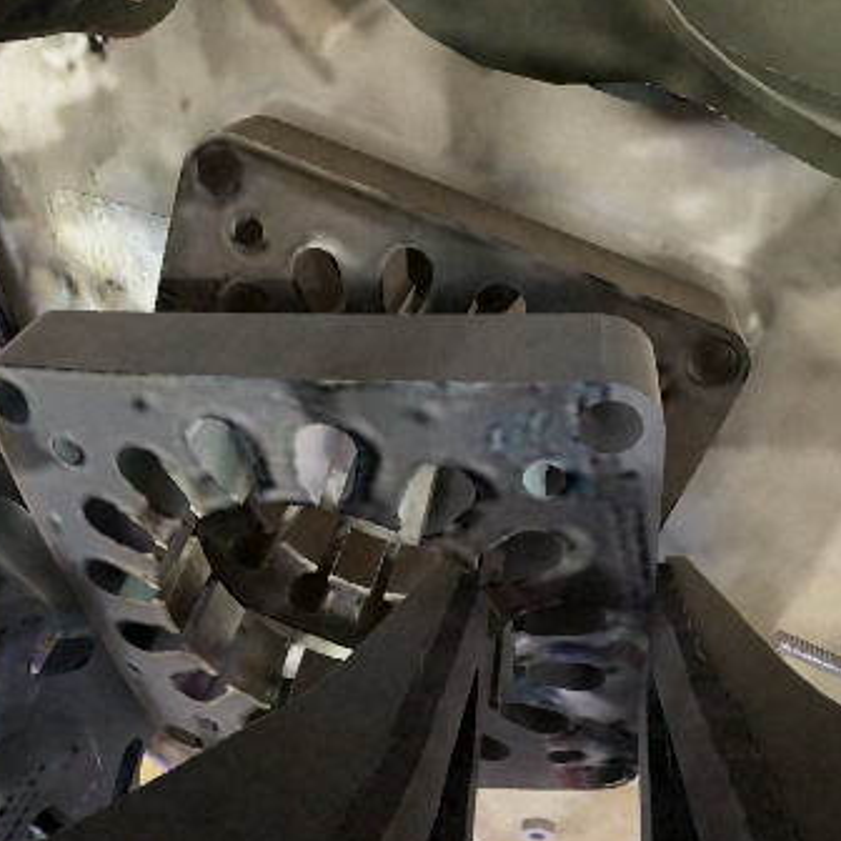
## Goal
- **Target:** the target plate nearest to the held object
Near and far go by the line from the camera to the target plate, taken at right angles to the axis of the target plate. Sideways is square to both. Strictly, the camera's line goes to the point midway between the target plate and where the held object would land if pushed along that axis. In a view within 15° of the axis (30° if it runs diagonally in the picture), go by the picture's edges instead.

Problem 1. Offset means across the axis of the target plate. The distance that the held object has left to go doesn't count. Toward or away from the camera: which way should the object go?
Toward the camera
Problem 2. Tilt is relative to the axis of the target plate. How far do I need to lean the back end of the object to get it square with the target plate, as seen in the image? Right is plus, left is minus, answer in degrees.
-3.6°
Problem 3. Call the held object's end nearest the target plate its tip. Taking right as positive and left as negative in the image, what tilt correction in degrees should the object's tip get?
3.6°
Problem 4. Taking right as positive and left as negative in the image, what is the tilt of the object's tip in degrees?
-3.6°
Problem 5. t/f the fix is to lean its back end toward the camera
true
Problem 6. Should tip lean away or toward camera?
away
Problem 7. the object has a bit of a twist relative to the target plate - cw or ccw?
ccw
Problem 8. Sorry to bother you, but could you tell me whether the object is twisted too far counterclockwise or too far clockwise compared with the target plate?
Counterclockwise
